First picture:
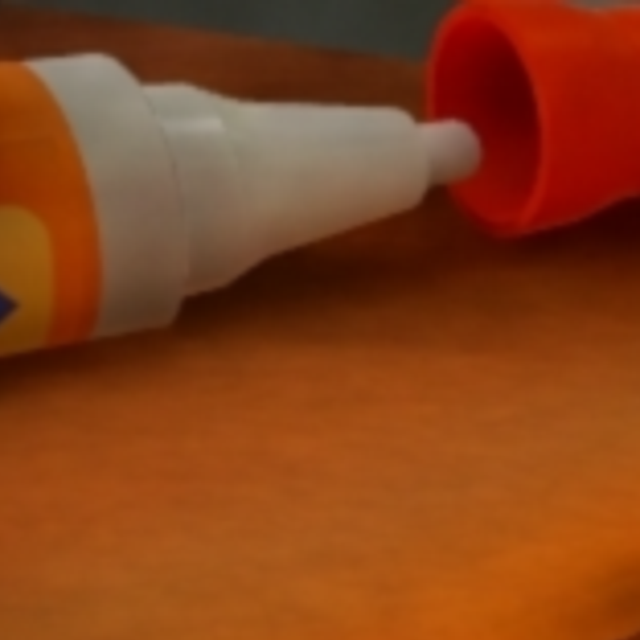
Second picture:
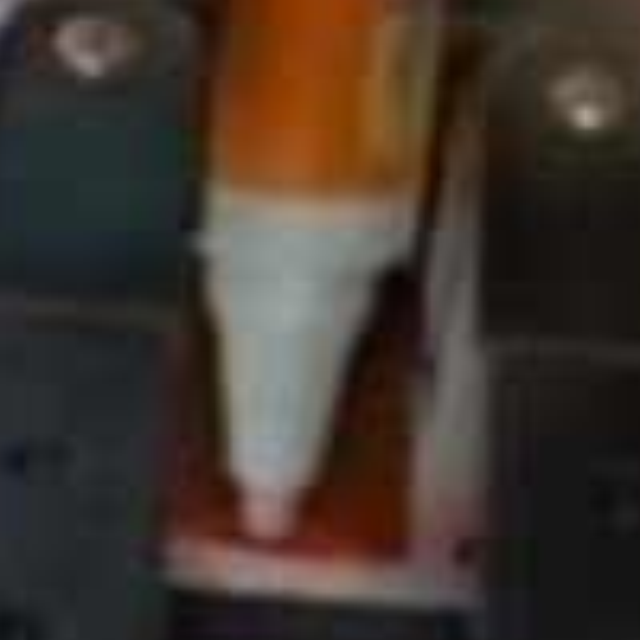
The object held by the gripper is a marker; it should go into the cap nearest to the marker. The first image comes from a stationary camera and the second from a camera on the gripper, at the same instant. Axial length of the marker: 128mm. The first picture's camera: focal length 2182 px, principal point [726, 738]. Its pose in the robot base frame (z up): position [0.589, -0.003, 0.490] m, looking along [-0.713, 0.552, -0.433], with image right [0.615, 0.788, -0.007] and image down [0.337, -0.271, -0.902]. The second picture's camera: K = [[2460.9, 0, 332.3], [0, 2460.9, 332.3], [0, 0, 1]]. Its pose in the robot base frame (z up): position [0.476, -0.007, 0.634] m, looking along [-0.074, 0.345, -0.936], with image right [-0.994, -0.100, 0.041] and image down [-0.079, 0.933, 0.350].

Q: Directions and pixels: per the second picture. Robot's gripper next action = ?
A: It's lined up and straight, so slide it straight in.
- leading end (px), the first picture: [472, 148]
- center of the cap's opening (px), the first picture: [485, 121]
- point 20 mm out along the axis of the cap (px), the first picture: [198, 161]
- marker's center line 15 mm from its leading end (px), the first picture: [262, 178]
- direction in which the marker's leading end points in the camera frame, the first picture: [0.78, -0.27, 0.56]
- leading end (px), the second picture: [267, 534]
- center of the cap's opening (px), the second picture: [266, 555]
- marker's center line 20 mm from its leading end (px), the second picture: [290, 286]
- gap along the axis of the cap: 1.1 mm
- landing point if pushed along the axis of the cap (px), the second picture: [266, 546]
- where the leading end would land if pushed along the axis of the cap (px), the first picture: [486, 146]
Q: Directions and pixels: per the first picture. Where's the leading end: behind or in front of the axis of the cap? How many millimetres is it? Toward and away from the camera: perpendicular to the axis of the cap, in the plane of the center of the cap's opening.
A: 0.4 mm behind
